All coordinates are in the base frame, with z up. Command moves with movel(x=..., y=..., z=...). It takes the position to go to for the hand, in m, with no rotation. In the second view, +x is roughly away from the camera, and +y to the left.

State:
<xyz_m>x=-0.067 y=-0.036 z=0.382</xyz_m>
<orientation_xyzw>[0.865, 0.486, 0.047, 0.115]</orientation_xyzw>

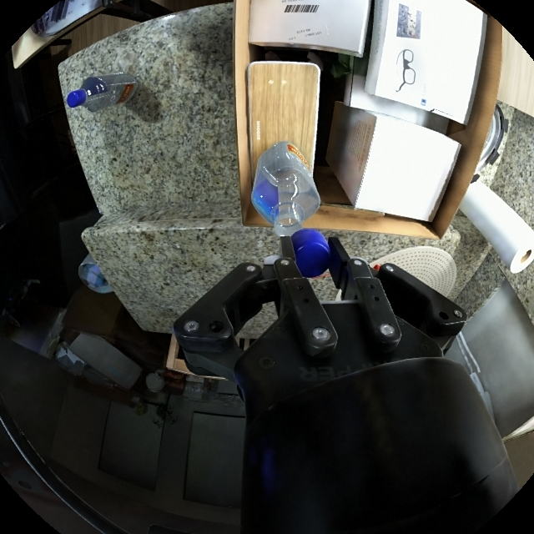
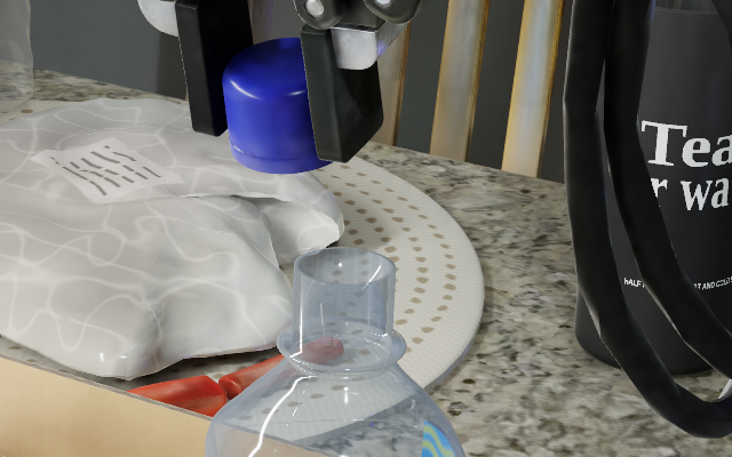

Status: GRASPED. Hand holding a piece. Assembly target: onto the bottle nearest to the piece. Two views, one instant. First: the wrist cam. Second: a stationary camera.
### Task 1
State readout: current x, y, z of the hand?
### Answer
x=-0.067 y=-0.036 z=0.382

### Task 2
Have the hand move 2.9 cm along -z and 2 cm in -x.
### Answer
movel(x=-0.087, y=-0.036, z=0.353)

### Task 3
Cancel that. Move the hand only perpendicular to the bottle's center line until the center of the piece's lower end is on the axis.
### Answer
movel(x=-0.068, y=-0.050, z=0.382)
